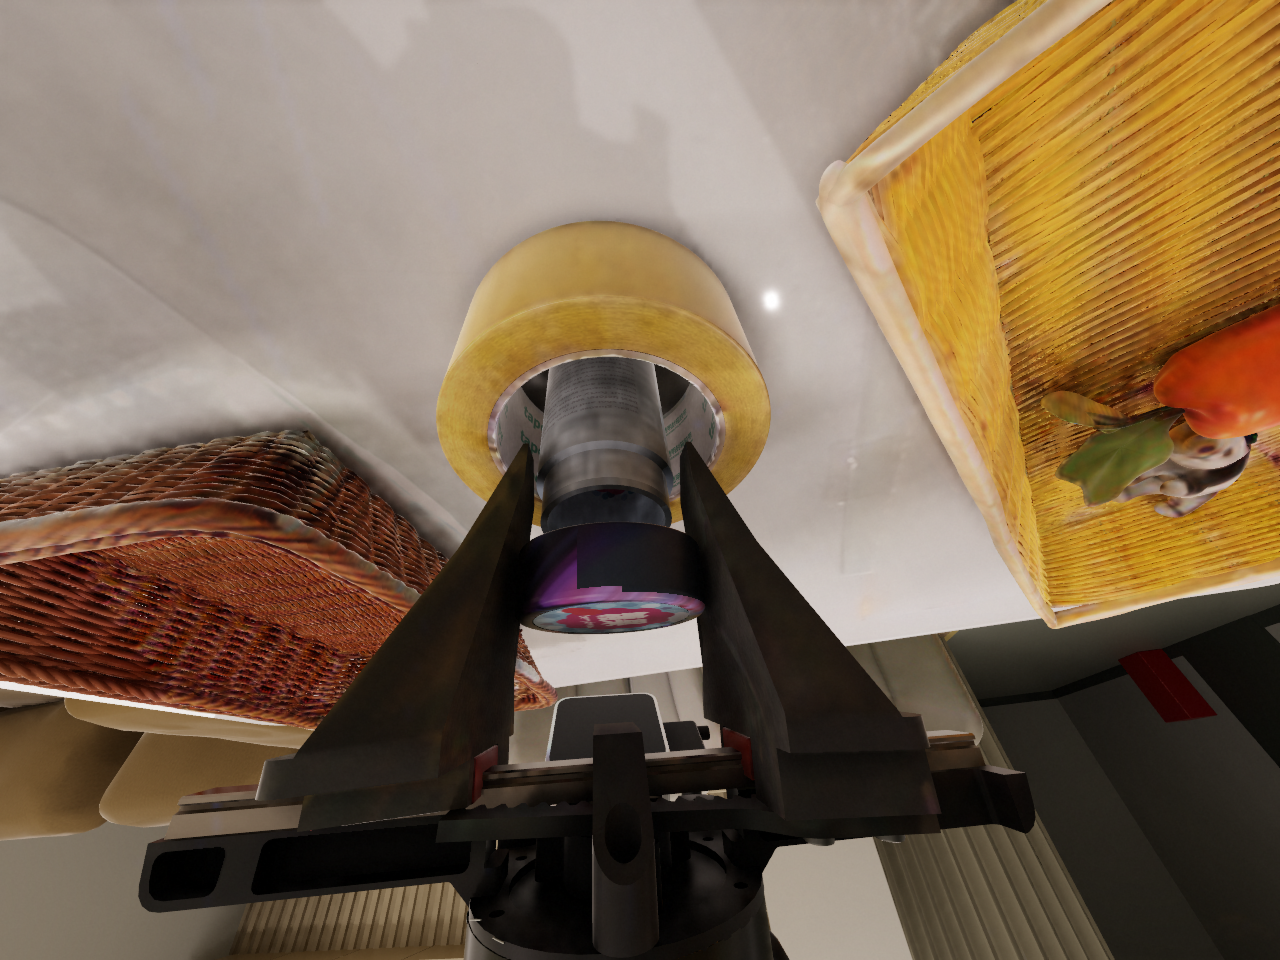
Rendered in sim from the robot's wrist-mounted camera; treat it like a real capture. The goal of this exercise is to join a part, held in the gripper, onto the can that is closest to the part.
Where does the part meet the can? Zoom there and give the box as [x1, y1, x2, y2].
[450, 370, 760, 680]
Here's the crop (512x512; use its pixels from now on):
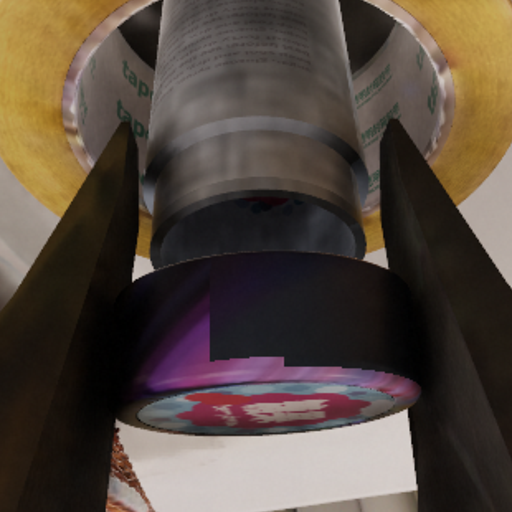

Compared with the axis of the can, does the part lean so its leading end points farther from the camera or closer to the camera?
Closer

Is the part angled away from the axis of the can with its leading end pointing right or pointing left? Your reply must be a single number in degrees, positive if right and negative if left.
0

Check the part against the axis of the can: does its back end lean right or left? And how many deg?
0°

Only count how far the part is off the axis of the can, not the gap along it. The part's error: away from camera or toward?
Toward the camera.

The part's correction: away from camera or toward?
Away from the camera.

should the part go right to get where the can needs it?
no

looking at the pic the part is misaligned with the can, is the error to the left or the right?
to the right

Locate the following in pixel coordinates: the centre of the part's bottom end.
(265, 307)

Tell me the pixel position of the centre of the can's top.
(259, 255)

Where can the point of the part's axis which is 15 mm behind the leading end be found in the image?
(267, 398)

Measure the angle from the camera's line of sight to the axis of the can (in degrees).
57°

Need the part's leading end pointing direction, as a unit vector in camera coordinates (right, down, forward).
[-0.06, -0.87, 0.48]

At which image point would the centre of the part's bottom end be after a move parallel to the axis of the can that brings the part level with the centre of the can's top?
(263, 244)

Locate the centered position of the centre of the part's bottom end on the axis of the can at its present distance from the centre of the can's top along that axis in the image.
(261, 317)
